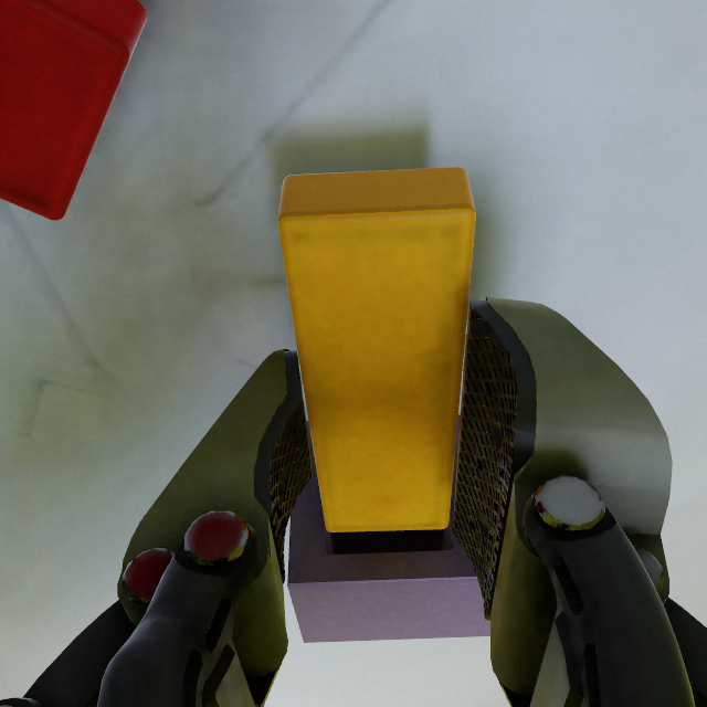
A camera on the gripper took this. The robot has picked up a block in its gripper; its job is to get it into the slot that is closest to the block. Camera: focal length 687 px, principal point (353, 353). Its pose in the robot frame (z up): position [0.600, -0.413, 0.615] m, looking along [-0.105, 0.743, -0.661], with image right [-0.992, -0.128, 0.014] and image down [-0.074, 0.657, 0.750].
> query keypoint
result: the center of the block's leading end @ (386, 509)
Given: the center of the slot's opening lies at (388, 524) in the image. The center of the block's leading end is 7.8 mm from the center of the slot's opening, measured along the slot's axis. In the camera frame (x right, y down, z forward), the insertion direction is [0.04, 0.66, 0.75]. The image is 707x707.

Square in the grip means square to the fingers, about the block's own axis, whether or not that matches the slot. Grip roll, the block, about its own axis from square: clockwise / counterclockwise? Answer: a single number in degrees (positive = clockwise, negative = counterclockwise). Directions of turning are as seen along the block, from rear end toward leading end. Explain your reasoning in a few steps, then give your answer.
Across its leading end, its midline runs from (326, 511) to (446, 507)
Square in the fingers, that would run from (326, 511) to (446, 507)
So it's rolled about 0°
Answer: 0

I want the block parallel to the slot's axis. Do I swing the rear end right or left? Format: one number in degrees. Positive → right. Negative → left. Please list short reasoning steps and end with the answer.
Leading end at (386, 509)
50 mm back along its center line: (381, 369)
If it were straight, that would be at (383, 379)
The difference has a component of 2.4 px left
At about 5.26 px/mm, that's 2.4 / 5.26 = 0.5 mm
Its rear end leans asin(0.5 / 50) = 1° that way, so its leading end points right
Answer: 1

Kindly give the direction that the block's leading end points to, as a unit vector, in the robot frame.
[-0.18, 0.98, 0.05]

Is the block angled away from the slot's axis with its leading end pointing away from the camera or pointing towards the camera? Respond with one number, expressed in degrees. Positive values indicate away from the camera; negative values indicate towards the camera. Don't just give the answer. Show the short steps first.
Leading end at (386, 509)
50 mm back along its center line: (381, 369)
If it were straight, that would be at (383, 379)
The difference has a component of 10.6 px away from the camera
At about 4.06 px/mm, that's 10.6 / 4.06 = 2.6 mm
Its rear end leans asin(2.6 / 50) = 3° that way, so its leading end points towards the camera
Answer: -3

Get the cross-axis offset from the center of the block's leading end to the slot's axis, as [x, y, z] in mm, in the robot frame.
[-0.4, -0.1, 0.0]

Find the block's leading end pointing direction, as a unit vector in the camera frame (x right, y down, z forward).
[0.05, 0.70, 0.71]

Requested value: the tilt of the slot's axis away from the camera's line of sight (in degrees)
27

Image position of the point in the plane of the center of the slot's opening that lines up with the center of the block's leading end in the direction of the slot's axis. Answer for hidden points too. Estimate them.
(386, 524)

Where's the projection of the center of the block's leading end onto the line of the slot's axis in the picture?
(387, 509)
